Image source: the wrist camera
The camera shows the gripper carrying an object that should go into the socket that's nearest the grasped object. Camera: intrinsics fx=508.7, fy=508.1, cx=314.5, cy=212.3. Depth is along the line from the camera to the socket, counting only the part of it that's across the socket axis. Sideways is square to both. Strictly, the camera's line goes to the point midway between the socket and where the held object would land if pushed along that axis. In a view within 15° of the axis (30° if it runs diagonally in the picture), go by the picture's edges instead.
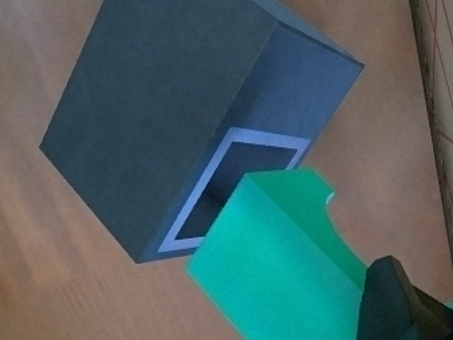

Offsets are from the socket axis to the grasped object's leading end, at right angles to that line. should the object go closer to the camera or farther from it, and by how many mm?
farther from the camera, 24.8 mm
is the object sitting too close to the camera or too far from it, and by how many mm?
too close to the camera, 24.8 mm
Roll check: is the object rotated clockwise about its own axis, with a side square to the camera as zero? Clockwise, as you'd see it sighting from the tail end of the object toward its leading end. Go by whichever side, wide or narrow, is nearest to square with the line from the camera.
No
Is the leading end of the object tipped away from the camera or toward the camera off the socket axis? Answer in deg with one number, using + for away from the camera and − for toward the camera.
-3
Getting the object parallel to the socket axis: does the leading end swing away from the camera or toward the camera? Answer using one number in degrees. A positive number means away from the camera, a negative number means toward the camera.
3
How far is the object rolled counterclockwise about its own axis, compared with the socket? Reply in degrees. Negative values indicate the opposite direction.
4
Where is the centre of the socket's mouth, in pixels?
(239, 192)
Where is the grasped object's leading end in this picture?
(250, 214)
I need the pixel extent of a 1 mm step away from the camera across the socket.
1.5
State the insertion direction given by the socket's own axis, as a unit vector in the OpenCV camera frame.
[-0.69, -0.64, 0.35]
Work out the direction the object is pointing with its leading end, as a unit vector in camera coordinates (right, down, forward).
[-0.68, -0.67, 0.30]
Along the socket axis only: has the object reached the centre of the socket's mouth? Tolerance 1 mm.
No
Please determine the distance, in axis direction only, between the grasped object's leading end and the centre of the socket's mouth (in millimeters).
20.0 mm
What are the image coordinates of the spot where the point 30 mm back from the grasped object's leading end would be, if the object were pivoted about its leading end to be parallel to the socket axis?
(332, 297)
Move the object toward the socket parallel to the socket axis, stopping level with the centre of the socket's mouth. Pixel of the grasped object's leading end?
(202, 167)
